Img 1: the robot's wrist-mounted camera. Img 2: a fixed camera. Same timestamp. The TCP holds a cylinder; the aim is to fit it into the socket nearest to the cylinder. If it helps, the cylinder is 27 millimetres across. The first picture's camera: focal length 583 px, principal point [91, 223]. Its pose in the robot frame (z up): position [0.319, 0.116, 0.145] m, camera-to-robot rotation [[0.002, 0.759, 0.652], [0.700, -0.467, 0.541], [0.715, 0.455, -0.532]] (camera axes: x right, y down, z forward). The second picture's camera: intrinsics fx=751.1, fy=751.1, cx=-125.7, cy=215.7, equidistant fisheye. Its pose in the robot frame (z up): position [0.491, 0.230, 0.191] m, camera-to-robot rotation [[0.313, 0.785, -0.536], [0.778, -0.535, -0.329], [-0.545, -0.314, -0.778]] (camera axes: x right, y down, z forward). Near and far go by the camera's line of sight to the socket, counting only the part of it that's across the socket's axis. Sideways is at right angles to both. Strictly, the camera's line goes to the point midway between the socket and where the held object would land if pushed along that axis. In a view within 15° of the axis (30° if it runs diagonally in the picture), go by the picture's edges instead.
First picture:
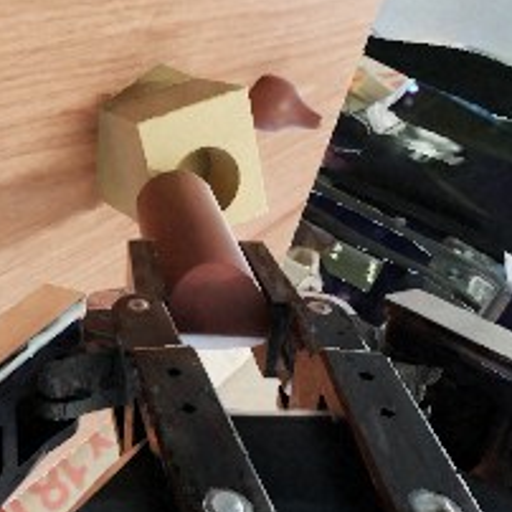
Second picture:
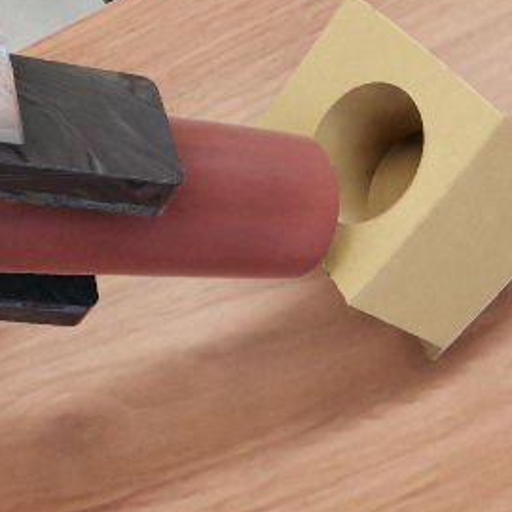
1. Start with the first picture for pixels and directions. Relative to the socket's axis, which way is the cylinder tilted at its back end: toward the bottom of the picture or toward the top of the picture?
down
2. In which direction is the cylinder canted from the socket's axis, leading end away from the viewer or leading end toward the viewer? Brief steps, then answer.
Leading end at [174, 205]
50 mm back along its center line: [198, 280]
If it were straight, that would be at [248, 257]
The difference has a component of 24.2 px toward the viewer
At about 3.07 px/mm, that's 24.2 / 3.07 = 7.9 mm
Its back end leans asin(7.9 / 50) = 9° that way, so its leading end points away from the viewer
=> away
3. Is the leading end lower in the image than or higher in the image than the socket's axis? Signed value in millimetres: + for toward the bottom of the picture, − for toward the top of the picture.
12.5
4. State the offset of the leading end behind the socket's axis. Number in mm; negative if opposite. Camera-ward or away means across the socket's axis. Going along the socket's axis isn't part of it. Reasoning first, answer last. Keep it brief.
The first picture: leading end at [174, 205], socket at [205, 183]
The second picture: leading end at [291, 206], socket at [362, 151]
Let g be the gap along the axis, d the offset away from the first picture's camera, and s the offset downward in the first picture
s ≈ 12.5 mm
In the first picture it looks -5.7 mm out along the axis: 0.51 g + 0.86 d - 0.05 s = -5.7
In the second picture it looks 6.1 mm out along the axis: 0.65 g - 0.64 d - 0.39 s = 6.1
Solving: g = 7.0 mm, d = -10.0 mm
=> -10.0
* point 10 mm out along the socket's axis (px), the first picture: [218, 190]
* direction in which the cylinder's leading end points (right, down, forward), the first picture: [0.00, -0.43, 0.90]
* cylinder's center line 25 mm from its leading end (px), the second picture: [181, 197]
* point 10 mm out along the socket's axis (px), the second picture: [332, 131]
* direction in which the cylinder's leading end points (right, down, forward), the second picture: [0.99, 0.05, 0.16]
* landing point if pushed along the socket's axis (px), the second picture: [313, 217]
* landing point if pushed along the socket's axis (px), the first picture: [166, 200]
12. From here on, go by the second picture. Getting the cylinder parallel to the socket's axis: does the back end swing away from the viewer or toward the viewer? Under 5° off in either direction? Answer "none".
none
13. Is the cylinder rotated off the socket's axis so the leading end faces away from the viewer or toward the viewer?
toward
